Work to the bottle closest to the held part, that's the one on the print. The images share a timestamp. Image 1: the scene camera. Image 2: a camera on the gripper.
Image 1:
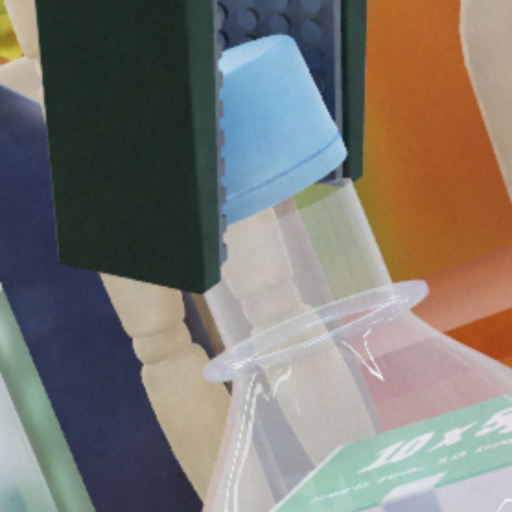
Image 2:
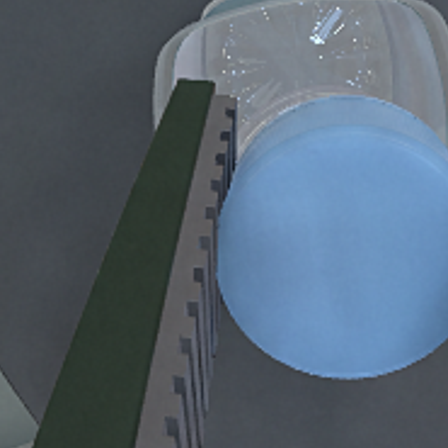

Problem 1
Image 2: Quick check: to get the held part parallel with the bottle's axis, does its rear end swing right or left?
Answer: Right
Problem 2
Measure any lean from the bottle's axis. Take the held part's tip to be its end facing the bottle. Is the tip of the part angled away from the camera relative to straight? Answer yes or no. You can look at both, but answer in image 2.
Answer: yes
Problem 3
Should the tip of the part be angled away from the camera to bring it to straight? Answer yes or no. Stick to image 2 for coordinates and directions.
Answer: no
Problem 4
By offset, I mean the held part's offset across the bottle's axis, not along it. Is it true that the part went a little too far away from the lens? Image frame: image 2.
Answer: No
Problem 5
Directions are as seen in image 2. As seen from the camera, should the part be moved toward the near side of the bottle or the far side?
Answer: far
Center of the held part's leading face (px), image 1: [245, 200]
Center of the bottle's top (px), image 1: [312, 325]
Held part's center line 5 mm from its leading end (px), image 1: [230, 168]
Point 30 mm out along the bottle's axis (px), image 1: [232, 126]
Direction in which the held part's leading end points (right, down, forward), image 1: [0.42, 0.89, 0.18]
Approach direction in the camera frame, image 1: [0.38, 0.92, 0.14]
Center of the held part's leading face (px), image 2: [345, 210]
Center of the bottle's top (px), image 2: [326, 191]
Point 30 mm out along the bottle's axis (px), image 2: [342, 265]
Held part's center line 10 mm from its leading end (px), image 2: [348, 236]
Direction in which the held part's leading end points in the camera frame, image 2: [-0.01, -0.20, 0.98]
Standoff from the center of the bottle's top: 20 mm
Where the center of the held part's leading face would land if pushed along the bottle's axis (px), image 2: [334, 170]
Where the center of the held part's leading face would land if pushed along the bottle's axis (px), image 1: [296, 328]
